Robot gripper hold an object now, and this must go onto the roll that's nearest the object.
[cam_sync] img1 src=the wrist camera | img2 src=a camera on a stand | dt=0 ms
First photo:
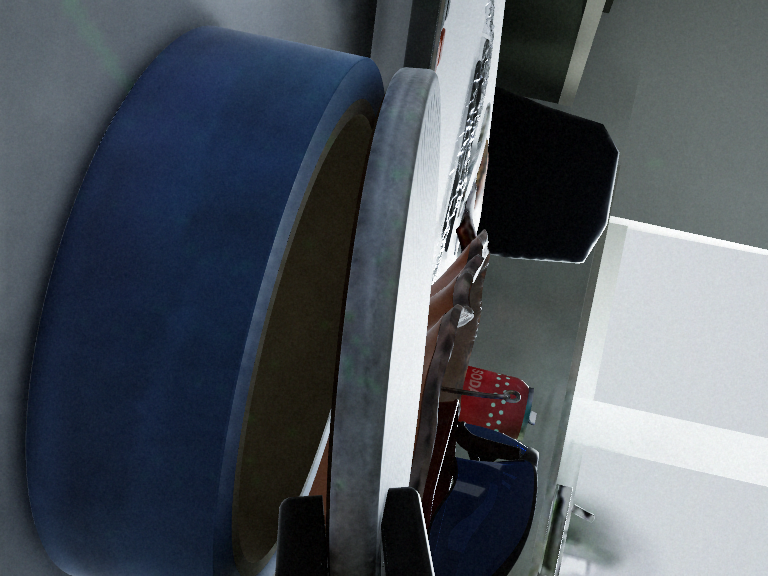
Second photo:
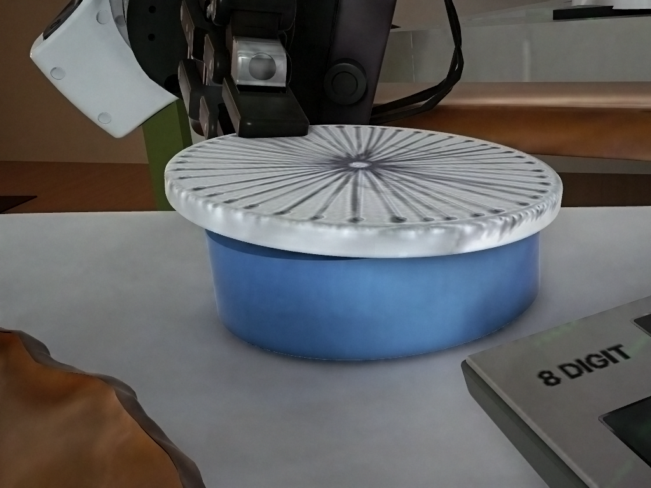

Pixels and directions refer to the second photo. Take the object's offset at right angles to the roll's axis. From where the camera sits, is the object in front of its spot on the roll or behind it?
in front
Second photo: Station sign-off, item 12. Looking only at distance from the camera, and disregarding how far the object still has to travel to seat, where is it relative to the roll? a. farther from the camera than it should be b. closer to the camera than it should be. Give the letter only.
b
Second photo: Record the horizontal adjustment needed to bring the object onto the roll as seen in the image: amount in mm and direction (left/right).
2 mm right
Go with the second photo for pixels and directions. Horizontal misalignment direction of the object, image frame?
left
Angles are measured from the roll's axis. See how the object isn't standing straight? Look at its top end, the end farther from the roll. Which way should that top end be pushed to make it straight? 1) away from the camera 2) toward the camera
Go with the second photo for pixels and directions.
1
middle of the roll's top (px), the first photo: [317, 337]
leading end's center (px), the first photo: [373, 341]
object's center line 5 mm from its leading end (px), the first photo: [399, 344]
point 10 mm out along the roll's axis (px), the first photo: [373, 350]
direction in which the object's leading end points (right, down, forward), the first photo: [-0.99, -0.10, 0.10]
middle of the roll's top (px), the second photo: [369, 203]
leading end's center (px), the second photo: [361, 191]
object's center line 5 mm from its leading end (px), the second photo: [361, 173]
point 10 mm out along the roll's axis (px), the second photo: [366, 170]
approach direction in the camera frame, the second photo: [0.10, 0.94, 0.31]
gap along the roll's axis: 8 mm
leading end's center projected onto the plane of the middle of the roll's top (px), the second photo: [363, 219]
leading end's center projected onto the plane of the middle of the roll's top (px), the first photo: [334, 331]
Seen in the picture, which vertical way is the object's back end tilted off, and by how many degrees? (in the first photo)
Up, 8°
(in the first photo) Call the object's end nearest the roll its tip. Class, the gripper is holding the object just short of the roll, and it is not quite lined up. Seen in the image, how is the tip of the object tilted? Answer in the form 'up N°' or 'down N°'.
down 8°
